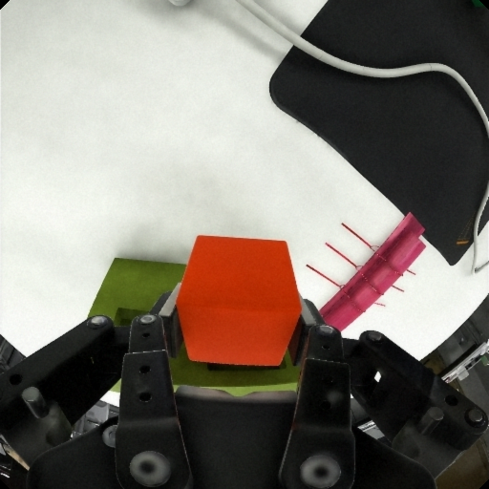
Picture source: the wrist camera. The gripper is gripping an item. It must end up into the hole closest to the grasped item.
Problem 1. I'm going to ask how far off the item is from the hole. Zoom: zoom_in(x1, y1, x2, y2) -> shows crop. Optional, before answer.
zoom_in(180, 220, 380, 420)
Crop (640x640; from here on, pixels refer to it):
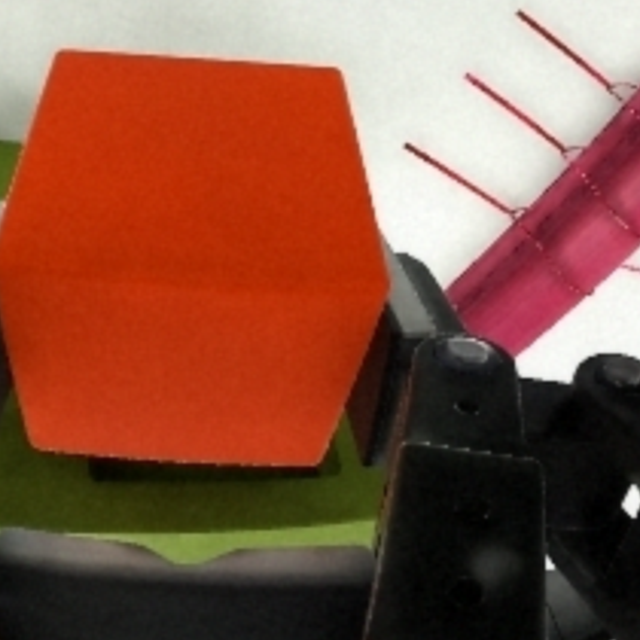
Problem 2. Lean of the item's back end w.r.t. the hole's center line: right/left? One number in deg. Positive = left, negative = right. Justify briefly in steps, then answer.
Leading end at (180, 348)
30 mm back along its center line: (189, 240)
If it were straight, that would be at (208, 241)
The difference has a component of 18.7 px left
At about 6.26 px/mm, that's 18.7 / 6.26 = 3.0 mm
Its back end leans asin(3.0 / 30) = 6° that way, so its leading end points right
Final answer: 6
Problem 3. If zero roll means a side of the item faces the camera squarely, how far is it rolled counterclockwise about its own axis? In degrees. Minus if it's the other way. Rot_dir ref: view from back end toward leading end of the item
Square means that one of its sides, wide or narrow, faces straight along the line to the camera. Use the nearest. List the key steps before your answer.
Across its leading end, its midline runs from (50, 338) to (311, 353)
Square to the camera, that would run from (50, 336) to (311, 356)
So it's rolled about 1° counterclockwise
Final answer: 1
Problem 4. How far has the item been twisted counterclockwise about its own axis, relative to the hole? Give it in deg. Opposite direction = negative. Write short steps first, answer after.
Across its leading end, its midline runs from (50, 338) to (311, 353)
Matched to the hole, that would run from (48, 351) to (309, 341)
So it's rolled about 7° clockwise
Final answer: -7
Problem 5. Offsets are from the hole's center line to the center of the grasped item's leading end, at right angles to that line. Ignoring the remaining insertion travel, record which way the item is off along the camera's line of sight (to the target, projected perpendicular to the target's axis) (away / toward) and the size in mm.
Toward, 8.8 mm
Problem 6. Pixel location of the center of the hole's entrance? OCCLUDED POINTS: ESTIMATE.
(207, 376)
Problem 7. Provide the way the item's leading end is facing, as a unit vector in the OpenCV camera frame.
[-0.07, 0.83, 0.56]
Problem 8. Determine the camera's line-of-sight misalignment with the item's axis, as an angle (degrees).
35
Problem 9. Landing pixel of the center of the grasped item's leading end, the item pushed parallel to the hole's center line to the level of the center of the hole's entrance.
(167, 401)
